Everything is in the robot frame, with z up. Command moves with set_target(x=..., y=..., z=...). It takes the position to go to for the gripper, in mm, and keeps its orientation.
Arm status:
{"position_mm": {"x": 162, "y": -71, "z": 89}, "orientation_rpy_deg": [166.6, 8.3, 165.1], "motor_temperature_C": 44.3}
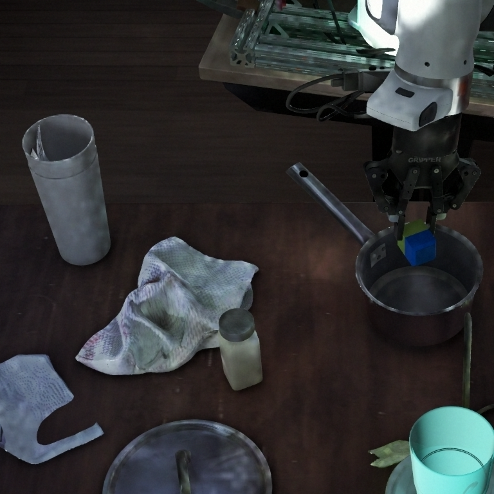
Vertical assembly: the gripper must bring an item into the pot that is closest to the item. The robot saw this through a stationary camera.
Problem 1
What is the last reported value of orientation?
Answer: [166.6, 8.3, 165.1]
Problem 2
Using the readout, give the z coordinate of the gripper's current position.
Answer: 89
